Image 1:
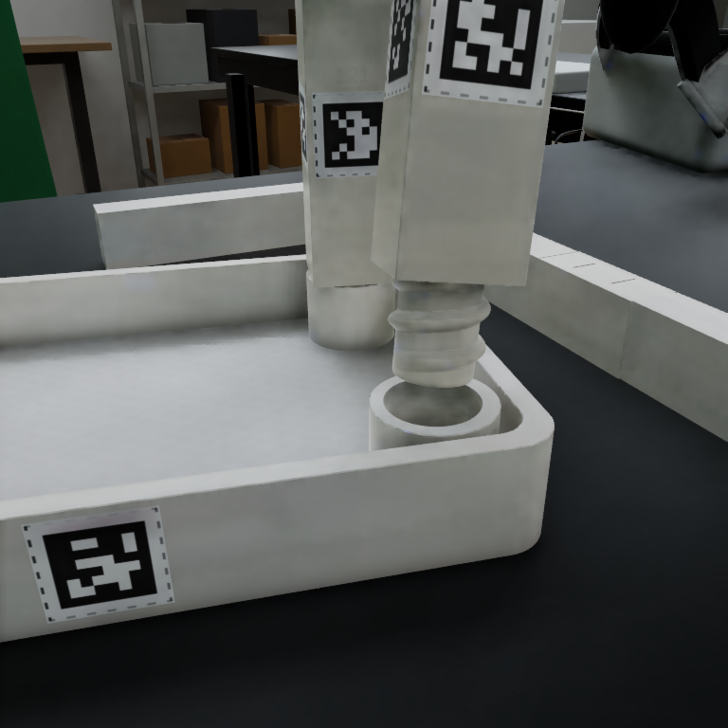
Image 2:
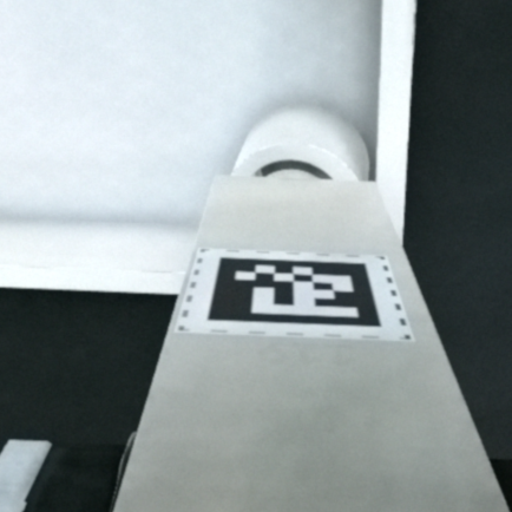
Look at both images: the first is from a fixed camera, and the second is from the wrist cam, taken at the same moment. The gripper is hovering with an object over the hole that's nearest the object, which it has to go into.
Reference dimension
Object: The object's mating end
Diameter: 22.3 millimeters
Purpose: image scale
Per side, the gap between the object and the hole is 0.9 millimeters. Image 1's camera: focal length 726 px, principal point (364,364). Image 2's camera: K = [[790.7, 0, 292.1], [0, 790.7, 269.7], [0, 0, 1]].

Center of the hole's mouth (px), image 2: (292,208)
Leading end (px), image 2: (290,212)
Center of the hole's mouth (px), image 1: (432,400)
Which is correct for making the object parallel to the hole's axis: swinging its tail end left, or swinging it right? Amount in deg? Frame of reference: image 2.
5° left
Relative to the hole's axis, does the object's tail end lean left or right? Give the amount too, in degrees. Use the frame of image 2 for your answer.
5° right
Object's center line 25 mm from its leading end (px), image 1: (442,276)
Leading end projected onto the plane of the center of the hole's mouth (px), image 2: (293,200)
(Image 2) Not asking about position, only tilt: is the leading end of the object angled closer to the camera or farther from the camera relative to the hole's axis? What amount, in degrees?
11° farther
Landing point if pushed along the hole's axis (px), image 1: (431,396)
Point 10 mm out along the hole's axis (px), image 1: (434,364)
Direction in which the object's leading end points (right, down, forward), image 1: [-0.08, 0.96, 0.27]
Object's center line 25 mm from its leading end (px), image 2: (292,252)
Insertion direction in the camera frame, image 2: [0.11, -0.52, 0.85]
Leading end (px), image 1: (432,376)
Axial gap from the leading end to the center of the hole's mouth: 5.7 mm
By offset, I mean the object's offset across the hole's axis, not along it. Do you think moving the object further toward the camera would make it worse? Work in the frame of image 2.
Yes
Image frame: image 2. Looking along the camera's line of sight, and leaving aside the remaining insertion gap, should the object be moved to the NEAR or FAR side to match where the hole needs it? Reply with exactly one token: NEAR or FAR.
FAR
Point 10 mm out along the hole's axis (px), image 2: (287,229)
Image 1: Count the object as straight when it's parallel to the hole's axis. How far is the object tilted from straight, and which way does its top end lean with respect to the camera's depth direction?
11 degrees, top end away from the camera
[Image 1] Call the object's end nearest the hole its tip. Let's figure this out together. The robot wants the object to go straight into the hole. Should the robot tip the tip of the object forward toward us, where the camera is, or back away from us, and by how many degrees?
Back away from us, 11 degrees.
